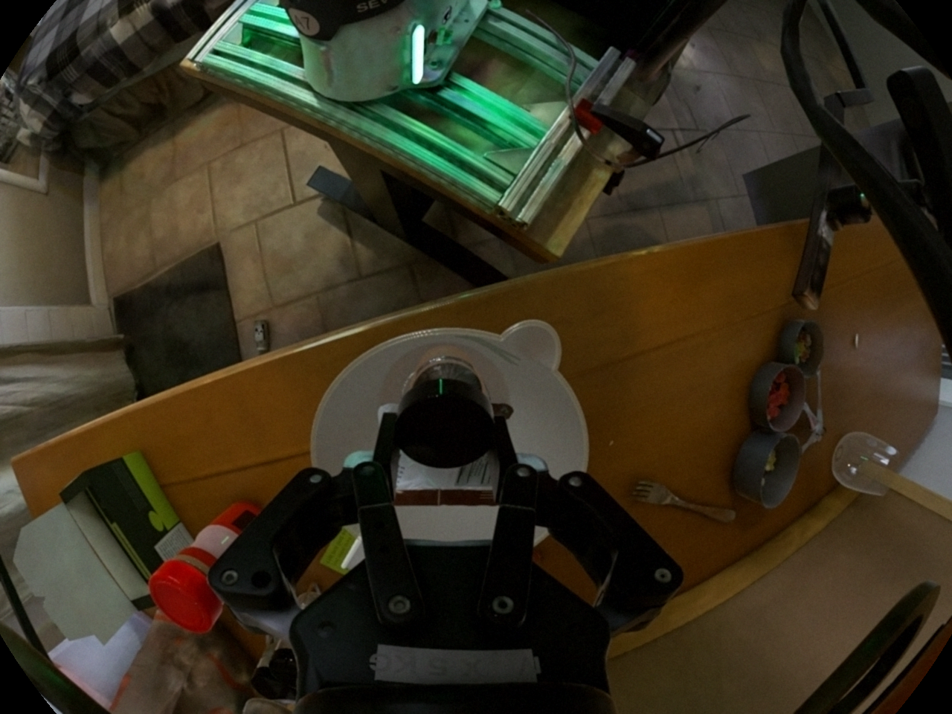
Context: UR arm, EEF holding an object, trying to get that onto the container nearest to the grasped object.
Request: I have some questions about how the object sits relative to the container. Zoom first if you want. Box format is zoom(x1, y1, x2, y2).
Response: zoom(350, 350, 520, 520)
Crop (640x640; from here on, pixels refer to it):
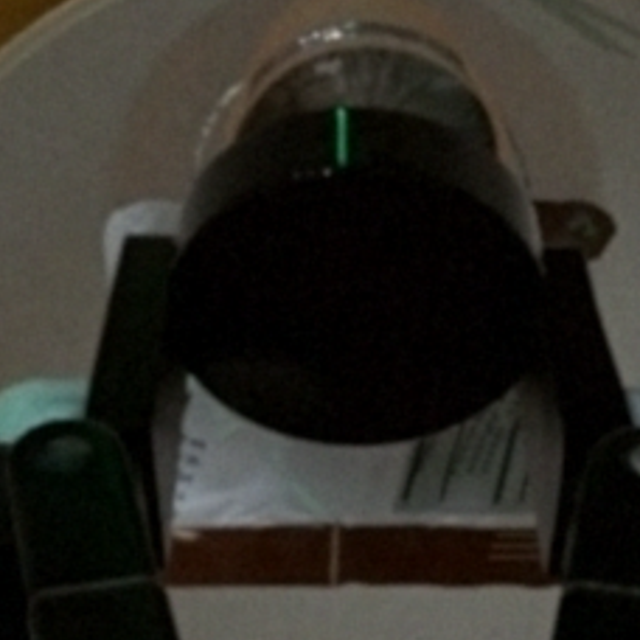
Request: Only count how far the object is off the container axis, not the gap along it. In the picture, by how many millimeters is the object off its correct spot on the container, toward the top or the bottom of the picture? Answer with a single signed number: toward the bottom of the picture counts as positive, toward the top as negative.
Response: +2.6 mm
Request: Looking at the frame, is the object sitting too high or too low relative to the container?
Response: Too low
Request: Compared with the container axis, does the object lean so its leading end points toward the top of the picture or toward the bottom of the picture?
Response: up
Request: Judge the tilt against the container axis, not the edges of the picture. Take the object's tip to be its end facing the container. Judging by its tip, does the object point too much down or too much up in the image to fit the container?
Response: up
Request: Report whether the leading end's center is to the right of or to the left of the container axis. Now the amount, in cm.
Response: 0.20 cm left
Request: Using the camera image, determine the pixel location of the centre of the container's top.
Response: (365, 167)
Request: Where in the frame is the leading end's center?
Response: (356, 254)
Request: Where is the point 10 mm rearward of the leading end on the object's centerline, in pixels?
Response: (356, 310)
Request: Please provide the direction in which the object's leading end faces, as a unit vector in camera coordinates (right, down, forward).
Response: [-0.07, -0.53, 0.85]
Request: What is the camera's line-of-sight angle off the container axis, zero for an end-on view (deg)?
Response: 12
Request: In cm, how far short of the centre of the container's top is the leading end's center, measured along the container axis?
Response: Hard to tell from nearly end-on: probably 3.40 to 5.70 cm. A side view would help.
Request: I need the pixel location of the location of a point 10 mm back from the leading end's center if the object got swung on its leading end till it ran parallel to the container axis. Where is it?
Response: (358, 277)
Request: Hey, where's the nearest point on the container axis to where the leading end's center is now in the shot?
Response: (372, 233)
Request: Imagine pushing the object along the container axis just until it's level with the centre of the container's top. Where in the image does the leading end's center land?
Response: (352, 184)
